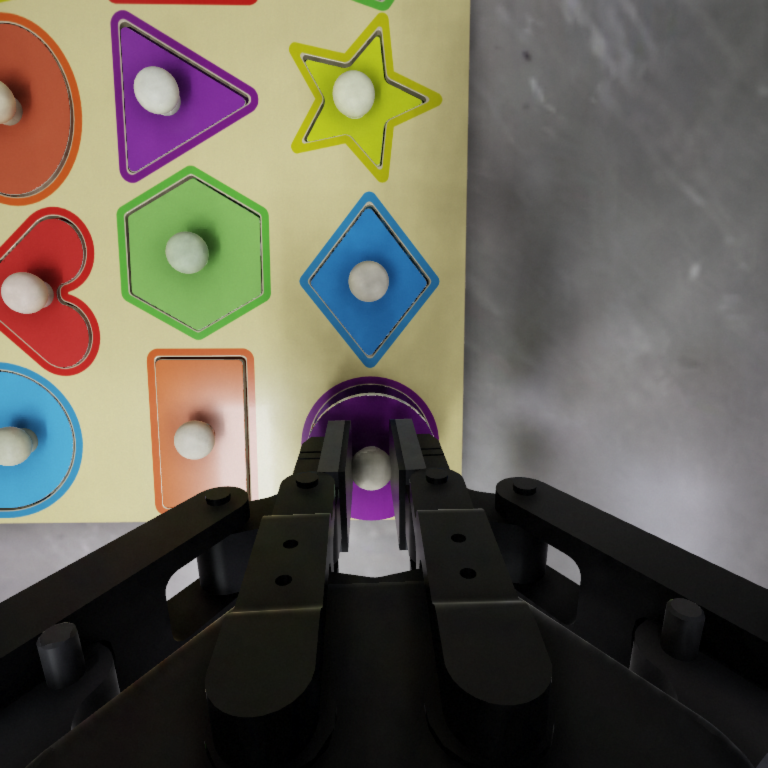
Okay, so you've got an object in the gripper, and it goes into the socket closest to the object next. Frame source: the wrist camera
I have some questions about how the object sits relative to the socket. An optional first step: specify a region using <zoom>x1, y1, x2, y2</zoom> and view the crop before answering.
<zoom>250, 340, 480, 570</zoom>
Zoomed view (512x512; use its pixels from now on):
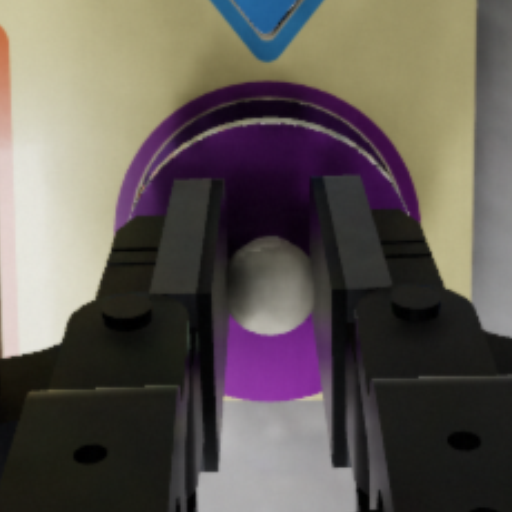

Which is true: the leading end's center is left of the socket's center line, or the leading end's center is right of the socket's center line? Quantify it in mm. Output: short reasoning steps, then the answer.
Leading end at [269, 258], socket at [268, 233]
Gap along the axis ≈ 16.5 mm
Pushed straight in, it lands at [270, 231]
Its miss has a component of 2.2 px right
Scale that way ≈ 6.26 px/mm
Offset = 2.2 / 6.26 = 0.4 mm
Answer: right, 0.4 mm

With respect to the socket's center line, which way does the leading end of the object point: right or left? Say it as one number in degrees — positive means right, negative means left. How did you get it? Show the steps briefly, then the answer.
Leading end at [269, 258]
10 mm back along its center line: [270, 284]
If it were straight, that would be at [269, 277]
The difference has a component of 0.2 px right
At about 7.3 px/mm, that's 0.2 / 7.3 = 0.0 mm
Its back end leans asin(0.0 / 10) = 0° that way
Answer: 0

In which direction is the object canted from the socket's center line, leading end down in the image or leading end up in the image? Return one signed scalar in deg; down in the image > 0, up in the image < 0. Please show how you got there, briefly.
Leading end at [269, 258]
10 mm back along its center line: [270, 284]
If it were straight, that would be at [269, 277]
The difference has a component of 6.5 px down in the image
At about 7.1 px/mm, that's 6.5 / 7.1 = 0.9 mm
Its back end leans asin(0.9 / 10) = 5° that way, so its leading end points up in the image
Answer: -5
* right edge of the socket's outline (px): [404, 232]
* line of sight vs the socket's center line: 14°
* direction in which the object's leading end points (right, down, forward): [-0.02, -0.22, 0.98]
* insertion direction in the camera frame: [-0.02, -0.12, 0.99]
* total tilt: 5°
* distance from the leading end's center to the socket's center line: 0.5 mm
